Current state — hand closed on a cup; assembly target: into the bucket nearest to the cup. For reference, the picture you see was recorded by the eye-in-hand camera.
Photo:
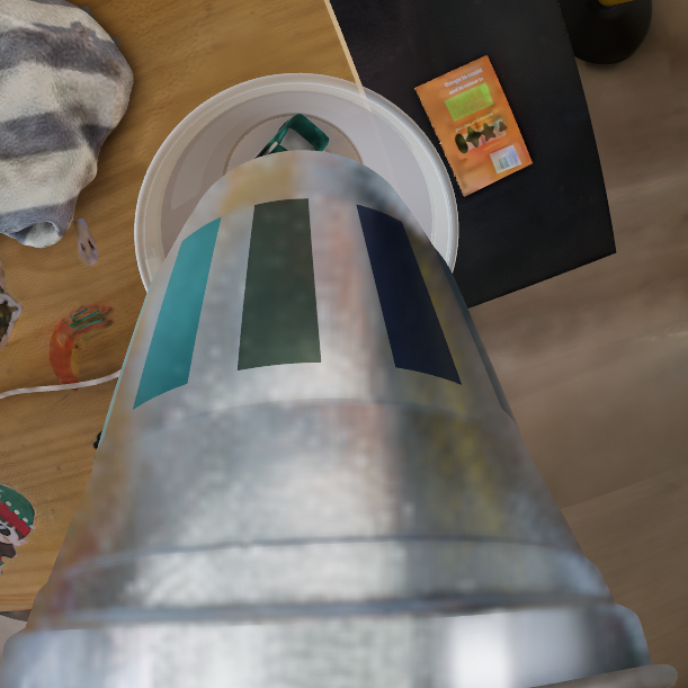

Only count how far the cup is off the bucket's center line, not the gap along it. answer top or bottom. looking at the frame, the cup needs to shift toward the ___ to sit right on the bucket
bottom
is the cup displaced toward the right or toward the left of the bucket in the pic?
toward the right
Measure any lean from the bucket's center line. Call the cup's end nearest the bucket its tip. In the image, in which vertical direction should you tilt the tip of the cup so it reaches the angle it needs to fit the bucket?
Down
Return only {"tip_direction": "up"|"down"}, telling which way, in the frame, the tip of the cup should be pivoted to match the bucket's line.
{"tip_direction": "down"}
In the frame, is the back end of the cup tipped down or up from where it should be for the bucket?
down
